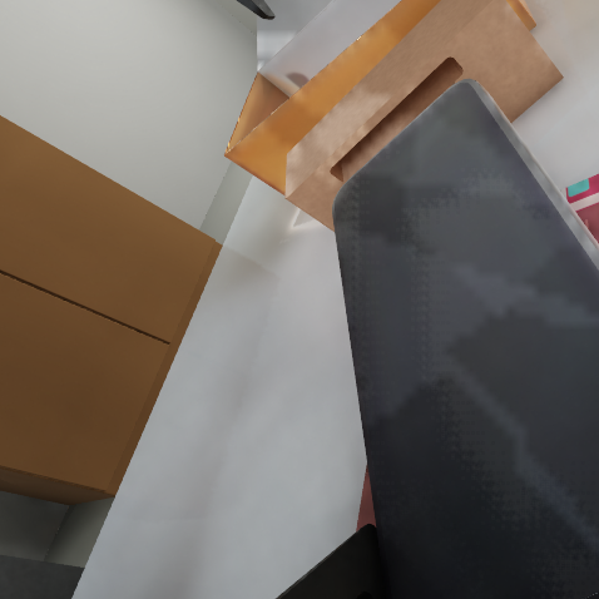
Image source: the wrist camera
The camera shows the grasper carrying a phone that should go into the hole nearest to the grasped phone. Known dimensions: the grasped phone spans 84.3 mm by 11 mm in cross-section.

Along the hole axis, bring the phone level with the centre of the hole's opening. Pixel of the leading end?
(391, 110)
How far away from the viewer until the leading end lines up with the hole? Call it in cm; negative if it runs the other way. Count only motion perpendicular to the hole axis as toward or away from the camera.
+0.7
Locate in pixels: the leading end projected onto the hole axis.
(405, 155)
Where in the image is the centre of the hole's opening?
(394, 123)
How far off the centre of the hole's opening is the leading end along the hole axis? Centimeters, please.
3.3 cm
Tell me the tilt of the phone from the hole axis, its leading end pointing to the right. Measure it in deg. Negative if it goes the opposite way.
-1
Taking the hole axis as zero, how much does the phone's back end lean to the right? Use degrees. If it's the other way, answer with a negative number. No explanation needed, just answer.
+1
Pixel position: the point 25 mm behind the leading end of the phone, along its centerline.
(414, 173)
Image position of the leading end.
(402, 142)
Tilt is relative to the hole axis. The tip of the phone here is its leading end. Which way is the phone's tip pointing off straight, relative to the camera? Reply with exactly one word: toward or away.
toward
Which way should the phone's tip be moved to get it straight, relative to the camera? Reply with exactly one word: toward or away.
away
